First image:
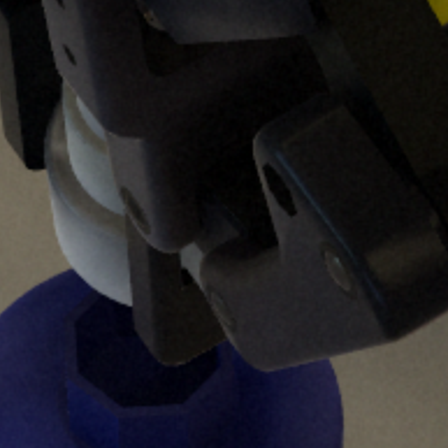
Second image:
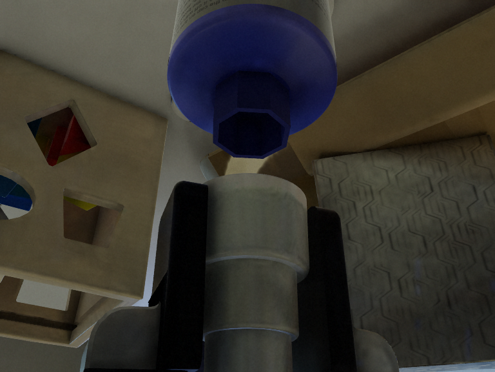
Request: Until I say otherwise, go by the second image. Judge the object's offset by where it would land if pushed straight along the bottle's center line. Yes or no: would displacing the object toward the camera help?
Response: No

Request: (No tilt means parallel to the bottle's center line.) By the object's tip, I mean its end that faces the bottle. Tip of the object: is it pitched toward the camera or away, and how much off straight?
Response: Toward, 4°

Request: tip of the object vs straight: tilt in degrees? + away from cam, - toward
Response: -4°
